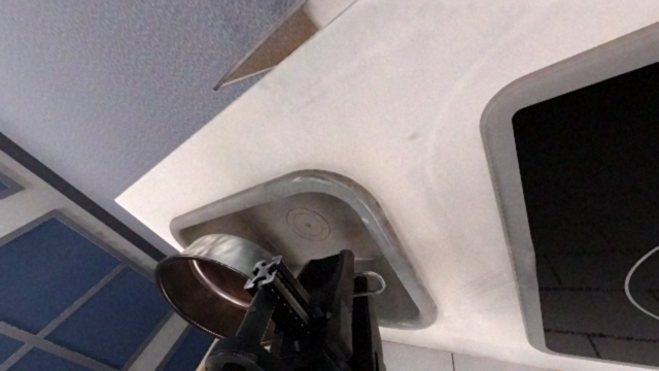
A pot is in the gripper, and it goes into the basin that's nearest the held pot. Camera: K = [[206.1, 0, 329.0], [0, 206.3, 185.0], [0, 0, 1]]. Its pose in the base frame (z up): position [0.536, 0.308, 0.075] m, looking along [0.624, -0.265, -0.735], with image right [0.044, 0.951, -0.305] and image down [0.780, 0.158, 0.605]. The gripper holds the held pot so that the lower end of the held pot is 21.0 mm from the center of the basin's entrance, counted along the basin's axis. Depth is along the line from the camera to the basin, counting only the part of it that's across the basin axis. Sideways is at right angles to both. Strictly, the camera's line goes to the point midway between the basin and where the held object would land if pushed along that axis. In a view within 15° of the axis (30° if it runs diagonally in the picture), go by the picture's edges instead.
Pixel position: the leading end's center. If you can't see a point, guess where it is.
(242, 273)
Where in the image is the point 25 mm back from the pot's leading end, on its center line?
(222, 302)
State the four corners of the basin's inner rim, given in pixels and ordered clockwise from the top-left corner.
(166, 232), (338, 179), (433, 330), (261, 309)
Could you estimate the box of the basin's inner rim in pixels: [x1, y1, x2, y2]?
[166, 179, 433, 330]
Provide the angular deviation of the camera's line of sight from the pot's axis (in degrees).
61.1 degrees
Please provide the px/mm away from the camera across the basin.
0.4
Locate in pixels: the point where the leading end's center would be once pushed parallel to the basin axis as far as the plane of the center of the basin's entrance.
(257, 251)
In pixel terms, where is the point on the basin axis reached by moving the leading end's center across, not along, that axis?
(270, 296)
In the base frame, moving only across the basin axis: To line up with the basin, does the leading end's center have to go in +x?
yes
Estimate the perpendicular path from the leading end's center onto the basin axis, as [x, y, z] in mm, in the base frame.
[30.8, 18.4, 0.0]
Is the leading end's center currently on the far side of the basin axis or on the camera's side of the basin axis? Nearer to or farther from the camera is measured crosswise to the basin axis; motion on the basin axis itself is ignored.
camera's side
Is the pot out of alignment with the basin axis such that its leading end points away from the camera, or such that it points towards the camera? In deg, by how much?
away, 11.5 degrees
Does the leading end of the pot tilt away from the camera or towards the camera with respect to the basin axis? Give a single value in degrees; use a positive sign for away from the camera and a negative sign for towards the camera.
11.5
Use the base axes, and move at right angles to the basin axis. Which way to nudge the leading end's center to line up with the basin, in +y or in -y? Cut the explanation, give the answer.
+y
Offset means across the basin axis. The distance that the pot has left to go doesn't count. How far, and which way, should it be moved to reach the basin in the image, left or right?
30.6 mm right
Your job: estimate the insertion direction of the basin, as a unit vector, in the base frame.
[0.00, 0.00, -1.00]
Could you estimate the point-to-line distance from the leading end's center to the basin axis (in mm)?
35.9 mm
